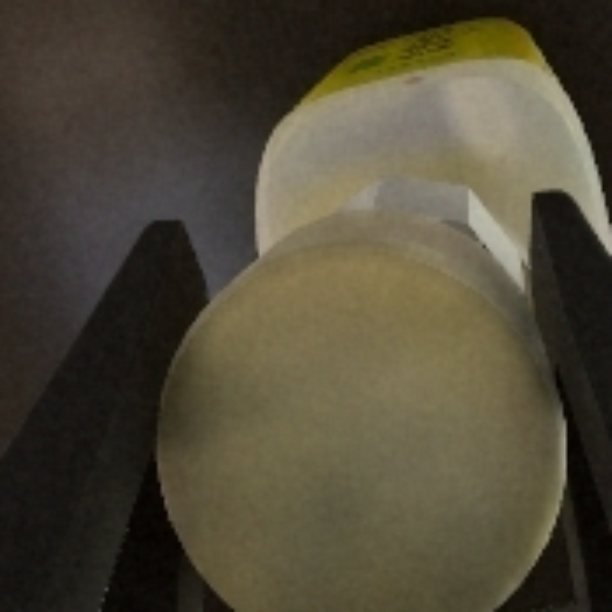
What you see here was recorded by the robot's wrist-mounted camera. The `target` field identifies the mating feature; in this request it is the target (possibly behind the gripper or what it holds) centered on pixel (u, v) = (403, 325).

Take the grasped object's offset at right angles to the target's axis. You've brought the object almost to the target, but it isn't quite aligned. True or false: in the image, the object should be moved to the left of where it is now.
False
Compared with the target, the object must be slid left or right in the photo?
Right
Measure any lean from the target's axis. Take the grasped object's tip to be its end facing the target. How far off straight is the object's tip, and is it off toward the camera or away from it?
8°, away from the camera
